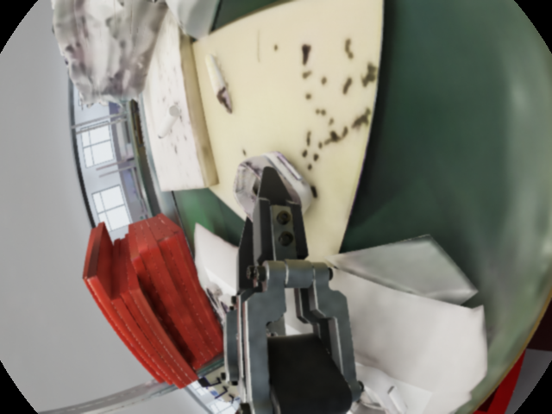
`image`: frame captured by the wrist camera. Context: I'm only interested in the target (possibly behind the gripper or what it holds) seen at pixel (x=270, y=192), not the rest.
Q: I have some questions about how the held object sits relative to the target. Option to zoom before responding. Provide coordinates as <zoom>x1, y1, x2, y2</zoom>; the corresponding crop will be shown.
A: <zoom>220, 120, 350, 250</zoom>
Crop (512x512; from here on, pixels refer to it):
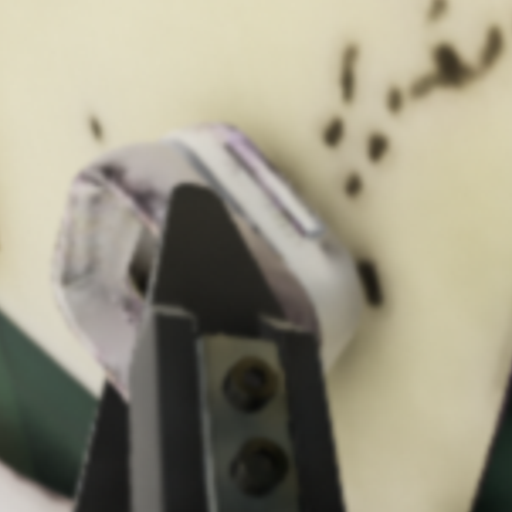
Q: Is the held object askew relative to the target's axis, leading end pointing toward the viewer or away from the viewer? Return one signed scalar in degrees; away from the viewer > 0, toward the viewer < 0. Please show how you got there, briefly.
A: If it were straight, the held object would be seen about 56° from end-on
It's seen about 55° from end-on
Its tail end leans 56 - 55 = 1° toward the viewer, so its leading end points away from the viewer
Final answer: 1
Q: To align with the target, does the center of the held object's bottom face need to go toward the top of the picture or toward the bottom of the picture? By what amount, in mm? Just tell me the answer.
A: up, 1.7 mm
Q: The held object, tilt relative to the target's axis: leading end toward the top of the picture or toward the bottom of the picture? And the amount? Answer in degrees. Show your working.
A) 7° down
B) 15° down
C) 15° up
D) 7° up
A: Leading end at (195, 296)
10 mm back along its center line: (150, 319)
If it were straight, that would be at (147, 313)
The difference has a component of 7.3 px toward the bottom of the picture
At about 6.17 px/mm, that's 7.3 / 6.17 = 1.2 mm
Its tail end leans asin(1.2 / 10) = 7° that way, so its leading end points toward the top of the picture
Final answer: D
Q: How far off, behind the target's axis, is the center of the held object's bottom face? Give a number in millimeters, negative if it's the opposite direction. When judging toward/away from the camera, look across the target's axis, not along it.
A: -4.7
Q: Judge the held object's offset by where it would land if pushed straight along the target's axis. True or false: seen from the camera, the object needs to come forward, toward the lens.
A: False
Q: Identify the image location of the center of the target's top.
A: (199, 284)
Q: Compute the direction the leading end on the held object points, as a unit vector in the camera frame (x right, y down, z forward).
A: [0.71, -0.41, 0.58]
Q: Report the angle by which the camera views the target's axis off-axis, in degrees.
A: 55°
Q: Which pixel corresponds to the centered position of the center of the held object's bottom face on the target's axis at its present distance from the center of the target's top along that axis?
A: (177, 292)
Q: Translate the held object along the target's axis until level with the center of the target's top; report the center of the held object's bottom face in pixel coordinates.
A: (217, 289)
